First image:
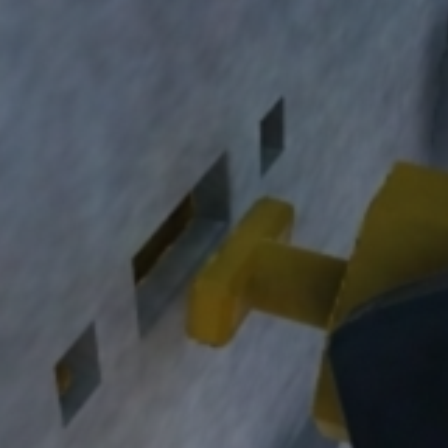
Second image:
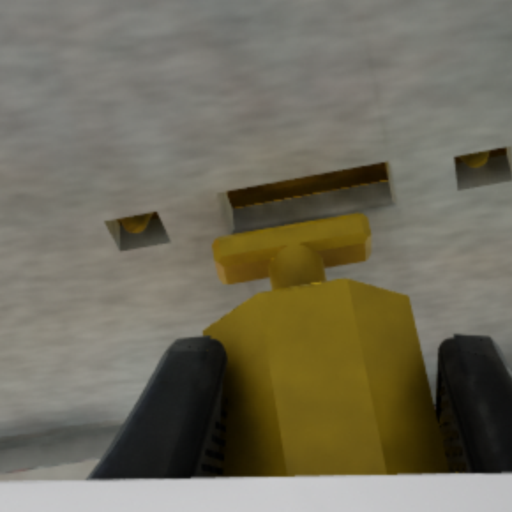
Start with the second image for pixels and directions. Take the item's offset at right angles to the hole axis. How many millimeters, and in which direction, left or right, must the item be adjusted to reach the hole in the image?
2.8 mm, right
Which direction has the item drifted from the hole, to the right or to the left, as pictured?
It has drifted to the left.
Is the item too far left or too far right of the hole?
left
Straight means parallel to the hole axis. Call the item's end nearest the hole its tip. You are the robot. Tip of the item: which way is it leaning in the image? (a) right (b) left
b
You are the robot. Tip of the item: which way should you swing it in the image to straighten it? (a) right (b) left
a
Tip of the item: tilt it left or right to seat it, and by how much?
Right by 4°
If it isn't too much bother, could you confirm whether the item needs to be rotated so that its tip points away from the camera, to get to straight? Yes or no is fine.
Yes
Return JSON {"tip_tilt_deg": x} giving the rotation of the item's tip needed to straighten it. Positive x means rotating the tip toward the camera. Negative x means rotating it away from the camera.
{"tip_tilt_deg": -7}
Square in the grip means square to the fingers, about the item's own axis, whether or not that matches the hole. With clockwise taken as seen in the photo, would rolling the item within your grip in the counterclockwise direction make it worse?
Yes
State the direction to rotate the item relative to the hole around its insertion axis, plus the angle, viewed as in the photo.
counterclockwise, 6°
